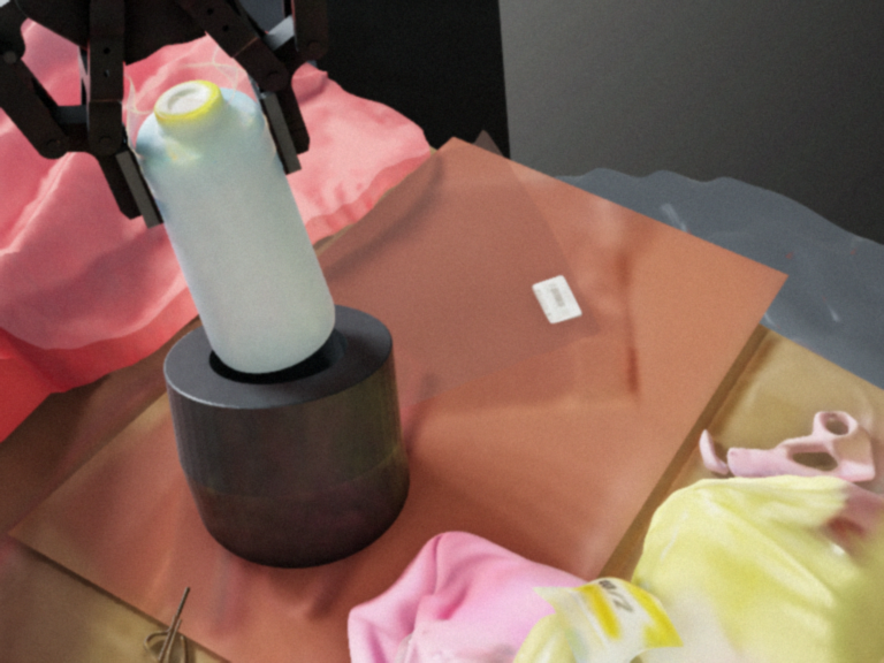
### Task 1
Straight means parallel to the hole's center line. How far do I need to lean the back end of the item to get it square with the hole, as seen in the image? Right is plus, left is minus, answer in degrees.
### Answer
10°
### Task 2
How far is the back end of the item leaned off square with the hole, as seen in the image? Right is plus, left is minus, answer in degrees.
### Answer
-10°
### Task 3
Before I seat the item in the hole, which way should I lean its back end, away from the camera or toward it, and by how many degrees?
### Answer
Away from the camera, by 14 degrees.
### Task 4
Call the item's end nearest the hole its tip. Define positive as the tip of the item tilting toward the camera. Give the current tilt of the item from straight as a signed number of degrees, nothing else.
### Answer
-14
